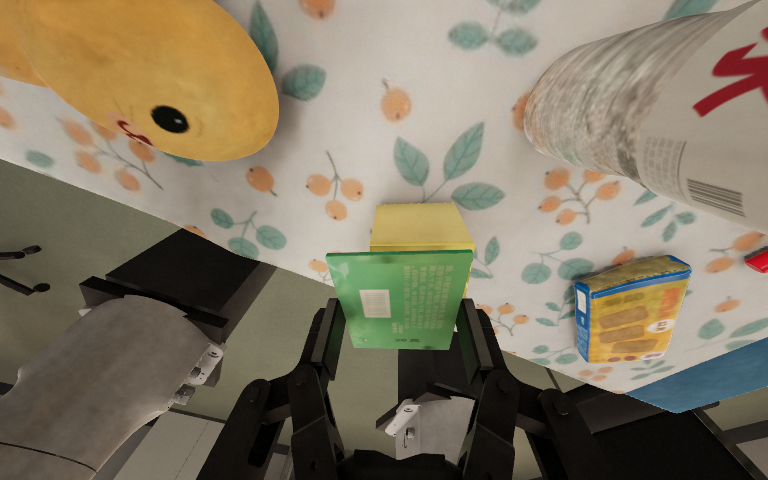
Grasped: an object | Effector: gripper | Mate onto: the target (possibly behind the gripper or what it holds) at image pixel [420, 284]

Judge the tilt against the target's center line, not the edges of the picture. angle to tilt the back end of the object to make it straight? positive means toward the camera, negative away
+7°
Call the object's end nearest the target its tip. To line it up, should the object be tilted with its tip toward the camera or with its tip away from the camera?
Tilt it 7° with its tip away from the camera.
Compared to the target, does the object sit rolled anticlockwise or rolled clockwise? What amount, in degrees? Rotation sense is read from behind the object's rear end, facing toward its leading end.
0 degrees
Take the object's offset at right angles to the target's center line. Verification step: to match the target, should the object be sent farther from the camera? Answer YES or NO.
YES
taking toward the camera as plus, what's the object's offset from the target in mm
+13.1 mm
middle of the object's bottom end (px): [398, 308]
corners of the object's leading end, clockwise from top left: [324, 251], [472, 248], [448, 345], [354, 343]
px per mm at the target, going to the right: 1.3
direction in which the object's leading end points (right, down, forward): [0.05, -0.64, 0.76]
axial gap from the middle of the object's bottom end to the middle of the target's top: 32.9 mm
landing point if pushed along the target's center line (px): [398, 271]
